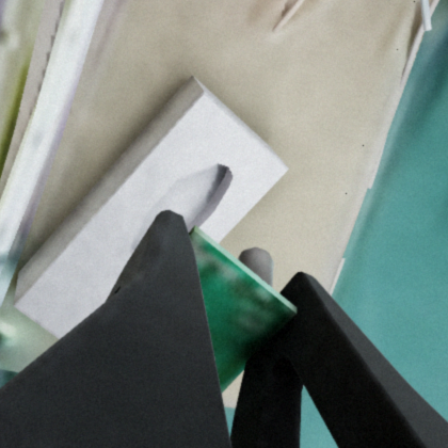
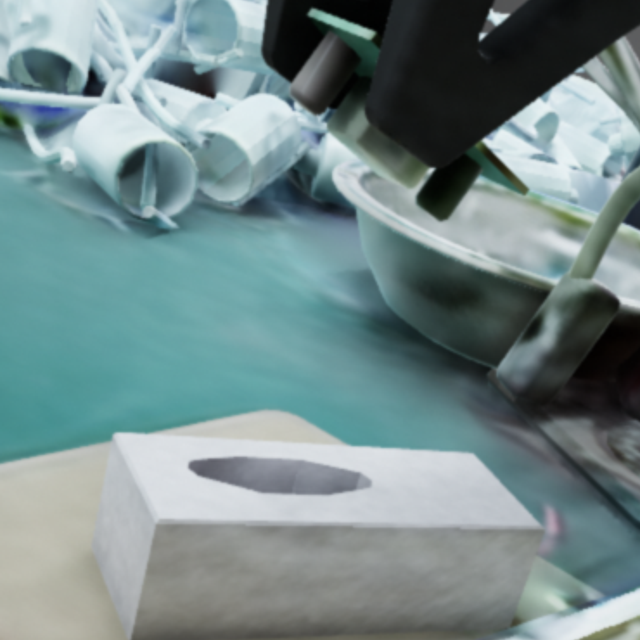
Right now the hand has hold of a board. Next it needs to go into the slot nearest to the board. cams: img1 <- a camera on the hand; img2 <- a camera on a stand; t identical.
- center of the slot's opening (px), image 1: (179, 213)
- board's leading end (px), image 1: (198, 284)
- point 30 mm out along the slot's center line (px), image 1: (195, 262)
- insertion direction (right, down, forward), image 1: [-0.11, -0.41, 0.91]
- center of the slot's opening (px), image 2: (284, 475)
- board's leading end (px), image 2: (368, 164)
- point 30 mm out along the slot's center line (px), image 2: (329, 303)
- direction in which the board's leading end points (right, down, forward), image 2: [-0.55, 0.83, -0.02]
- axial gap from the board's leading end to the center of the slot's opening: 52.9 mm
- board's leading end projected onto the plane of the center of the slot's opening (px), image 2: (282, 492)
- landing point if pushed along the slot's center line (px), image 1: (167, 191)

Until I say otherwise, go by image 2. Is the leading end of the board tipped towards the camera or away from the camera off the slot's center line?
towards

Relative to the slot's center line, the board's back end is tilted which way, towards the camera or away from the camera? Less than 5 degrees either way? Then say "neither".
away

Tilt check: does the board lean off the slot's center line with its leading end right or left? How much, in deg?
19 degrees left

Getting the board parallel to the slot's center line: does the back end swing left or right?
left

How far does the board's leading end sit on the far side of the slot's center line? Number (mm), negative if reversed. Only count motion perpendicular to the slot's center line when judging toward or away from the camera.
-6.0

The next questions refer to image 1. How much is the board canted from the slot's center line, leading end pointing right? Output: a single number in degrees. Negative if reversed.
17

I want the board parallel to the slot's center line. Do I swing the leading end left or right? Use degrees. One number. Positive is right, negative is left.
-17
